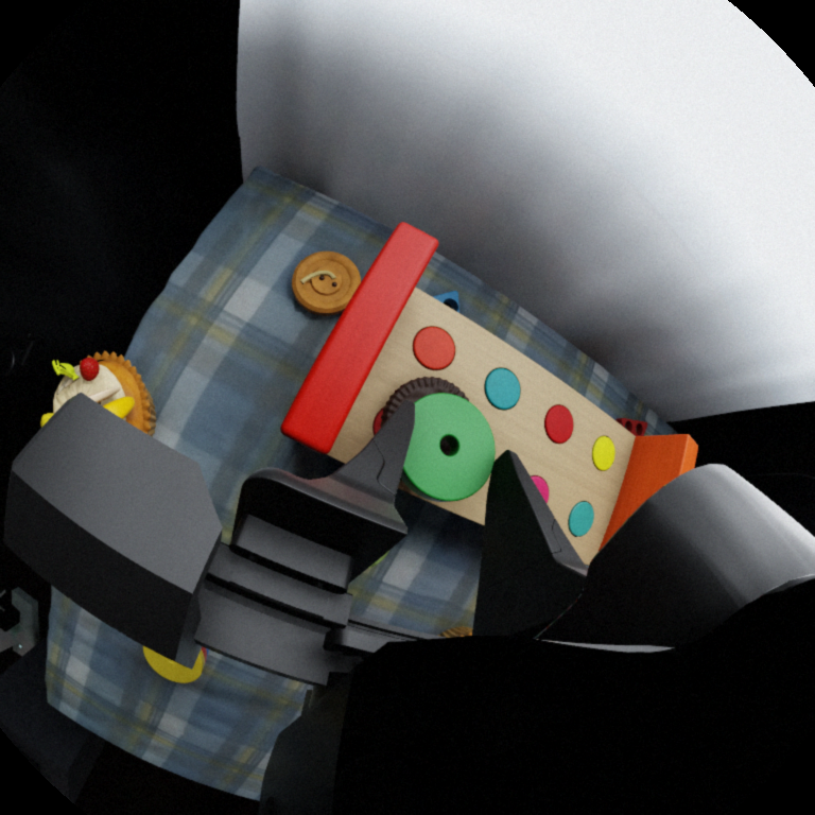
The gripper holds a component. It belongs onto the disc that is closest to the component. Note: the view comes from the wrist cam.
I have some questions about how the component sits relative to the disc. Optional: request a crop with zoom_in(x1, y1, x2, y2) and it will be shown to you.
zoom_in(310, 290, 560, 540)
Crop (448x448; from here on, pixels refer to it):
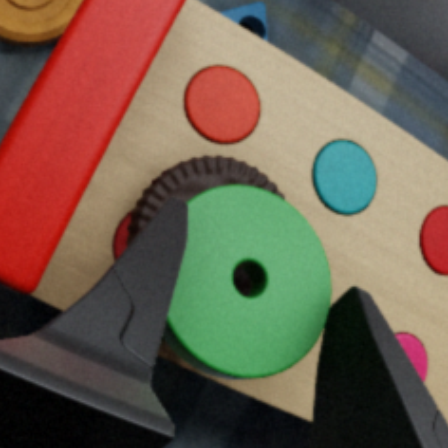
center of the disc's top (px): (220, 243)
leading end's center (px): (234, 284)
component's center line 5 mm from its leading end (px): (244, 281)
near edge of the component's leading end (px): (144, 286)
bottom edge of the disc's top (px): (221, 332)
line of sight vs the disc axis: 20°
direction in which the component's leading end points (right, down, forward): [-0.35, 0.27, 0.90]
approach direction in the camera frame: [-0.28, 0.08, 0.96]
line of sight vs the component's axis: 28°
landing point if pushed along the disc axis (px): (211, 283)
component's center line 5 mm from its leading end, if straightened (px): (243, 285)

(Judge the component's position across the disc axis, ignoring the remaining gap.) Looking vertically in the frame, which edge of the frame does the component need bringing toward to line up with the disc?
The top edge

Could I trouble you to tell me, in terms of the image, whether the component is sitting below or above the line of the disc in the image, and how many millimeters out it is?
Below, 9.9 mm

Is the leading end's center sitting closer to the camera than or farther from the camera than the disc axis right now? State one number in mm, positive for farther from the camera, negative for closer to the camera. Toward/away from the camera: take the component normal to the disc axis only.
-2.6

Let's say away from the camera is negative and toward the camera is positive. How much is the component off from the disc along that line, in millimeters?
+2.6 mm

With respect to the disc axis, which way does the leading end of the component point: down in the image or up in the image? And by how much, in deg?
11° down

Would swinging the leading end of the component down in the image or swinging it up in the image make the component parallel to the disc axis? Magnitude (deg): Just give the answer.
11° up

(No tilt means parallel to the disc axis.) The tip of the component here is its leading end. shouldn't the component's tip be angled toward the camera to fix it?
no
